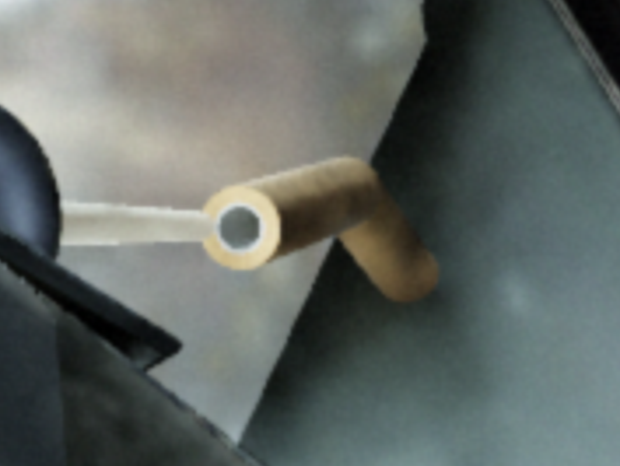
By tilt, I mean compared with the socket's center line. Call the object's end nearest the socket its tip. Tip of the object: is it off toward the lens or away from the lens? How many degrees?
Away from the lens, 3°
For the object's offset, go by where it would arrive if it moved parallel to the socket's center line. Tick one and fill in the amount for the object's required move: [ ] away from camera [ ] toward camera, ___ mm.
Toward camera, 4 mm
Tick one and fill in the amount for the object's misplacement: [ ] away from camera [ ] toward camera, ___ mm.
Away from camera, 4 mm
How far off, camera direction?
4 mm too far from the camera.
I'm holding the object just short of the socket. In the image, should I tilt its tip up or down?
Up
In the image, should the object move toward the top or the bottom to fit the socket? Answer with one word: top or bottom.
bottom
